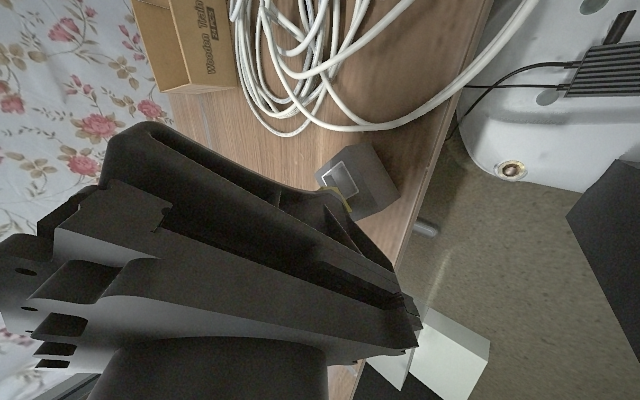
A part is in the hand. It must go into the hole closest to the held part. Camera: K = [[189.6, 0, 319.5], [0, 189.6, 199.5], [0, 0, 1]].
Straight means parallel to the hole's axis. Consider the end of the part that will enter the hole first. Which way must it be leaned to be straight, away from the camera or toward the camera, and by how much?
Toward the camera, 18°
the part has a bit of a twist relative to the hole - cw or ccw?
ccw
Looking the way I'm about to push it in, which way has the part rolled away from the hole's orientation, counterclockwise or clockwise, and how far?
Counterclockwise, 9°.
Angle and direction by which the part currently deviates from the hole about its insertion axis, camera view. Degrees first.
9° counterclockwise
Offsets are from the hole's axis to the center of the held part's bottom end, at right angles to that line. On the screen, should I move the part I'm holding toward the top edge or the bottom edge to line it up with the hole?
top
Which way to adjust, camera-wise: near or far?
Near.
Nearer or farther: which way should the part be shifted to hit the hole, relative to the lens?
Nearer
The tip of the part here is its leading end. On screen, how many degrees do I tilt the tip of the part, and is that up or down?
11°, up
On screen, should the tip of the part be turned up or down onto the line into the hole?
up
